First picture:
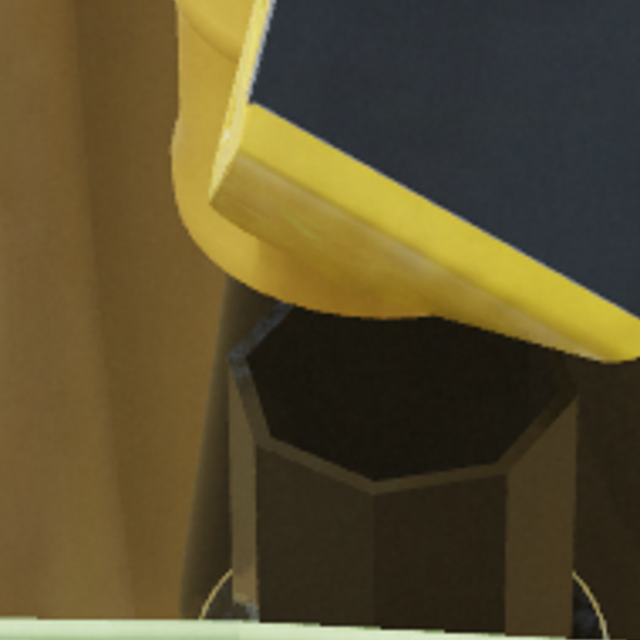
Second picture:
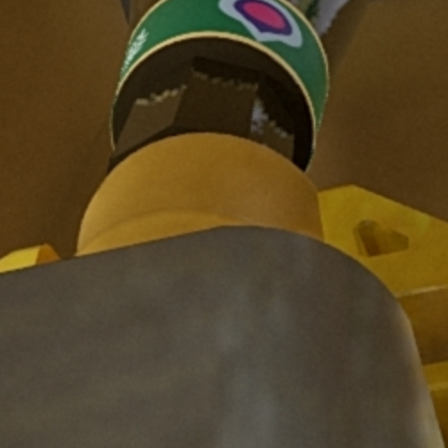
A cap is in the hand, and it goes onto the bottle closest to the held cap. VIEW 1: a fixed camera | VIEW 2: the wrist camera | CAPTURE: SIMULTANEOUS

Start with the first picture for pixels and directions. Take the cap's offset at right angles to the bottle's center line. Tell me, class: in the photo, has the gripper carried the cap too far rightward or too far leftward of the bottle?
It has carried it too far leftward.
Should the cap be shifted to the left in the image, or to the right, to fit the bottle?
It should be shifted to the right.
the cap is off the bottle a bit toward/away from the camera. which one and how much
away, 5 mm
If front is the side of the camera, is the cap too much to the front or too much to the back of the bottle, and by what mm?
Too much to the back, 5 mm.
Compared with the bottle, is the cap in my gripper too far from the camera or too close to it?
It's too far from the camera.
